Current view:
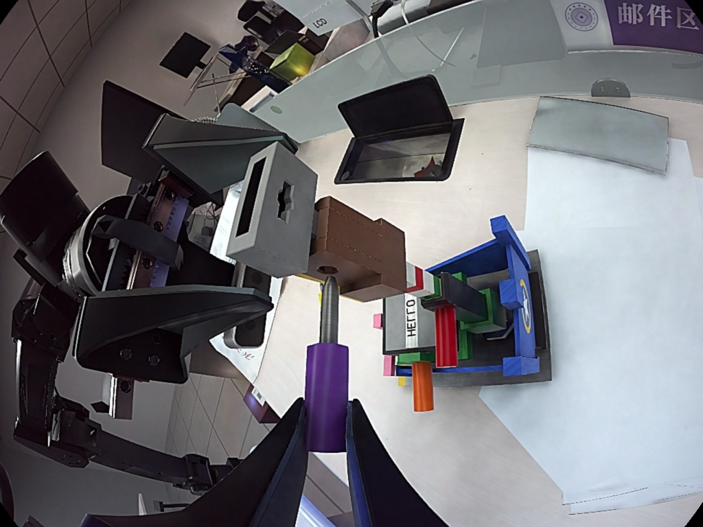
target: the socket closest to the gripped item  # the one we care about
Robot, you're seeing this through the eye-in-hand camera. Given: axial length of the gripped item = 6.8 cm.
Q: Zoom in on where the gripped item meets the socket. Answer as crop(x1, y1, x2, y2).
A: crop(280, 250, 400, 370)
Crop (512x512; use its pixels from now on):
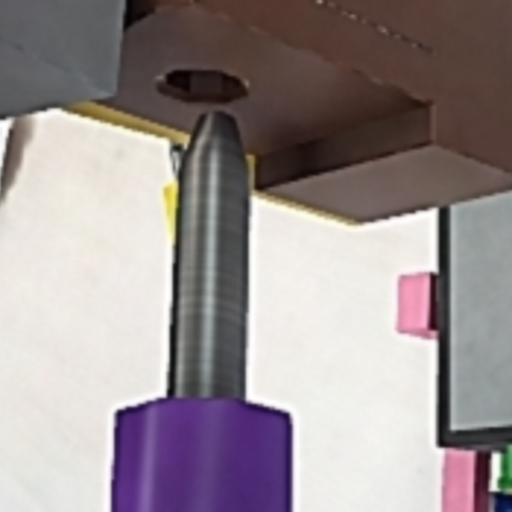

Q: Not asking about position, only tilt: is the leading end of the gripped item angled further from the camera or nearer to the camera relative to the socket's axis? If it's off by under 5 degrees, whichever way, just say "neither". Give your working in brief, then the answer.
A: If it were straight, the gripped item would be seen about 70° from end-on
It's seen about 61° from end-on
Its tail end leans 70 - 61 = 9° nearer to the camera, so its leading end points further from the camera
Answer: Further

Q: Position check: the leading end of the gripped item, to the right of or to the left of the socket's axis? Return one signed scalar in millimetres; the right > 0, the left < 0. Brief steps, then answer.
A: Leading end at (216, 118), socket at (201, 86)
Gap along the axis ≈ 2.6 mm
Pushed straight in, it lands at (218, 93)
Its miss has a component of 17.1 px to the right
Scale that way ≈ 10.27 px/mm
Offset = 17.1 / 10.27 = 1.7 mm
Answer: 1.7

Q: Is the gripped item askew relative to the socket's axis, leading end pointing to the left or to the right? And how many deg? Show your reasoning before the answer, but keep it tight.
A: Leading end at (216, 118)
30 mm back along its center line: (205, 419)
If it were straight, that would be at (199, 428)
The difference has a component of 5.2 px to the right
At about 11.26 px/mm, that's 5.2 / 11.26 = 0.5 mm
Its tail end leans asin(0.5 / 30) = 1° that way, so its leading end points to the left
Answer: Left, 1 degree

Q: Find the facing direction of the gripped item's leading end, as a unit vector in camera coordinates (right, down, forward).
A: [0.00, -0.85, 0.52]
